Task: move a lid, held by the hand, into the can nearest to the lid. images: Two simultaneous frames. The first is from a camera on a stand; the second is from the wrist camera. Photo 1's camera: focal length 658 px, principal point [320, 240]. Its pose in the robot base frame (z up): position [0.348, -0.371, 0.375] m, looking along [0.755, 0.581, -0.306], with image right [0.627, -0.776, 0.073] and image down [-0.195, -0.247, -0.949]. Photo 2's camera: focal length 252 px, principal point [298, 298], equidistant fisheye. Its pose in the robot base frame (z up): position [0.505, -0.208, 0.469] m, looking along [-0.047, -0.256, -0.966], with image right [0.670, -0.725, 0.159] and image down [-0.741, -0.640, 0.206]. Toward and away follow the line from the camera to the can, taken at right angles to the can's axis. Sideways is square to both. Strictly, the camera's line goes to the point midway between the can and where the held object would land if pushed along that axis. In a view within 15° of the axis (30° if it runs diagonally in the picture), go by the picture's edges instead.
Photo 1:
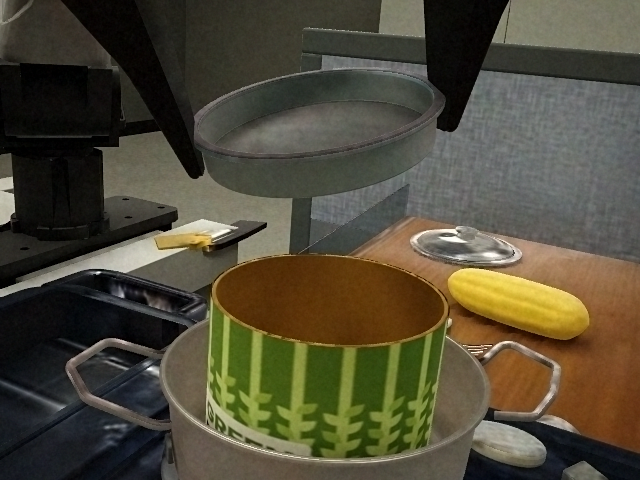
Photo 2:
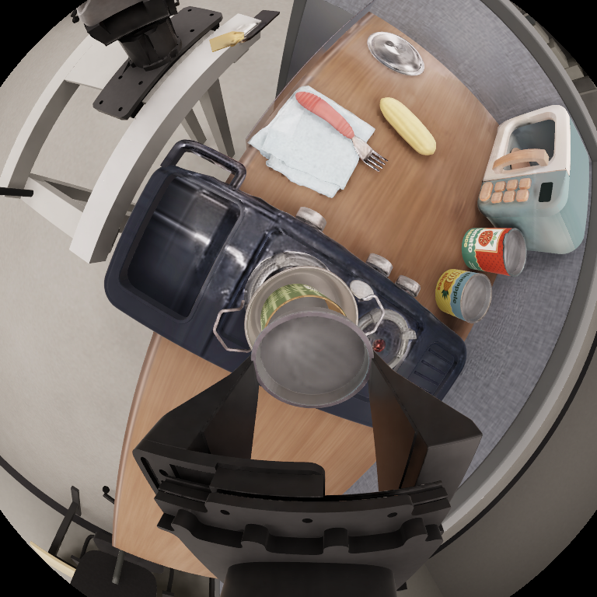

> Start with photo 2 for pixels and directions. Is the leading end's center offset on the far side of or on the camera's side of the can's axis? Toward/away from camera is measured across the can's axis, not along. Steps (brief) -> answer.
Photo 2: leading end at [312, 354], can at [307, 339]
Photo 1: leading end at [320, 146], can at [330, 292]
Let g be the gap along the axis, d the offset away from photo 2's camera, and s the offset to the right in photo 2
s ≈ -2.1 mm
In photo 2 it looks 8.8 mm out along the axis: 0.41 g + 0.91 d + 0.01 s = 8.8
In photo 1 it looks 37.0 mm out along the axis: 0.93 g - 0.32 d + 0.21 s = 37.0
Solving: g = 37.7 mm, d = -7.3 mm
=> camera's side

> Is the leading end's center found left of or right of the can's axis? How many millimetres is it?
left, 2.1 mm

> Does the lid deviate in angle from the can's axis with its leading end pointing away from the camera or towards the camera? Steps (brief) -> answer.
Leading end at [312, 354]
10 mm back along its center line: [312, 366]
If it were straight, that would be at [316, 362]
The difference has a component of 1.3 px away from the camera
At about 1.68 px/mm, that's 1.3 / 1.68 = 0.8 mm
Its rear end leans asin(0.8 / 10) = 5° that way, so its leading end points towards the camera
=> towards

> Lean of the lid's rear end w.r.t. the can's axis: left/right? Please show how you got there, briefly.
Leading end at [312, 354]
10 mm back along its center line: [312, 366]
If it were straight, that would be at [316, 362]
The difference has a component of 5.5 px left
At about 1.95 px/mm, that's 5.5 / 1.95 = 2.8 mm
Its rear end leans asin(2.8 / 10) = 16° that way, so its leading end points right
=> left
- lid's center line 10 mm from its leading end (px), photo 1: [314, 109]
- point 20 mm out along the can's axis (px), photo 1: [336, 220]
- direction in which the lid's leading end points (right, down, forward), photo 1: [0.13, 0.86, 0.50]
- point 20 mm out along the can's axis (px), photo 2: [314, 350]
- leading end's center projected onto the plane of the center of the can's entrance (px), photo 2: [300, 332]
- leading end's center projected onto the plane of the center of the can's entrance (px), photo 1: [310, 284]

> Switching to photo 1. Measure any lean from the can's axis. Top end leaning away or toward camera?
toward

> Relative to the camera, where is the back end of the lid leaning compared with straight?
Toward the camera

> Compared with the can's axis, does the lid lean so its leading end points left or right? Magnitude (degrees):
right, 11°

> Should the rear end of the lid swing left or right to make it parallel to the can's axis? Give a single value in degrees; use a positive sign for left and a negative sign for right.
-11
